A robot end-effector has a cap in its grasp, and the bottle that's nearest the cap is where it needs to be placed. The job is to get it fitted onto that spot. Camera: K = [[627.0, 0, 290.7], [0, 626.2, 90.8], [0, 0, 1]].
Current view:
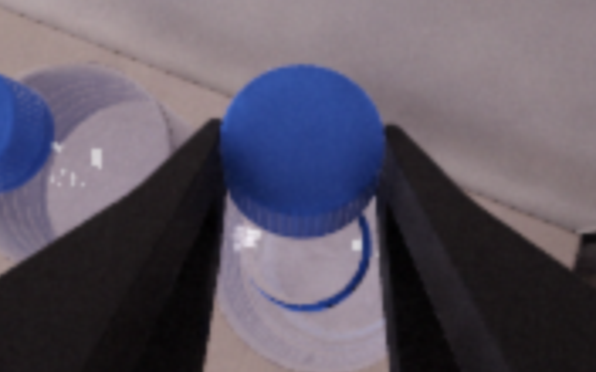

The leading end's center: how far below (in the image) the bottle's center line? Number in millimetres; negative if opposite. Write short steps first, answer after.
Leading end at (301, 161), bottle at (299, 240)
Gap along the axis ≈ 18.6 mm
Pushed straight on, it lands at (311, 176)
Its miss has a component of 64.2 px toward the top of the picture
Scale that way ≈ 4.74 px/mm
Offset = 64.2 / 4.74 = 13.5 mm
Answer: -13.5

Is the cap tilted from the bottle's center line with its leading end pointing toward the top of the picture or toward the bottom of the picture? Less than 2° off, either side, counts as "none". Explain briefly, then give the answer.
Leading end at (301, 161)
10 mm back along its center line: (302, 140)
If it were straight, that would be at (295, 151)
The difference has a component of 11.6 px toward the top of the picture
At about 5.68 px/mm, that's 11.6 / 5.68 = 2.0 mm
Its tail end leans asin(2.0 / 10) = 12° that way, so its leading end points toward the bottom of the picture
Answer: Down

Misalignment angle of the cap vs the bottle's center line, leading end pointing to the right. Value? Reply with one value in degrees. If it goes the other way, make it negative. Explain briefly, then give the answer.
Leading end at (301, 161)
10 mm back along its center line: (302, 140)
If it were straight, that would be at (295, 151)
The difference has a component of 7.1 px to the right
At about 5.75 px/mm, that's 7.1 / 5.75 = 1.2 mm
Its tail end leans asin(1.2 / 10) = 7° that way, so its leading end points to the left
Answer: -7
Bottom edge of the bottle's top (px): (300, 305)
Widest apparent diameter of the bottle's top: 125 px
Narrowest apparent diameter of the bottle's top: 119 px
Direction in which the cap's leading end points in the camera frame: [0.00, 0.47, 0.88]
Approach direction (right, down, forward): [0.13, 0.28, 0.95]
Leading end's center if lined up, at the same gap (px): (288, 235)
